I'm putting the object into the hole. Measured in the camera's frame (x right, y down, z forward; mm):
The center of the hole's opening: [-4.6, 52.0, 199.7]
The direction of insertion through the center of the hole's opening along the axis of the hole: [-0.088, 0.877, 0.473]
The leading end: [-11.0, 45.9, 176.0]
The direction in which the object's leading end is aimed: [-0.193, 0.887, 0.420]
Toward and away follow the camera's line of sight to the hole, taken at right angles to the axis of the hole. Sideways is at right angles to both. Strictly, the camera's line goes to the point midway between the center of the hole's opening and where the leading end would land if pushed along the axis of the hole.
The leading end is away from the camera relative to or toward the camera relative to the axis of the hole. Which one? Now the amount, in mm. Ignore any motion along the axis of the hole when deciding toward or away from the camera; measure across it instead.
18 mm toward

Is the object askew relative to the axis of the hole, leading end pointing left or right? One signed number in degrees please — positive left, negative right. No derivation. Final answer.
6

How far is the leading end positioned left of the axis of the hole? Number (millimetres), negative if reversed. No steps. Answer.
7

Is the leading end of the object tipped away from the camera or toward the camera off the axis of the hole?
toward
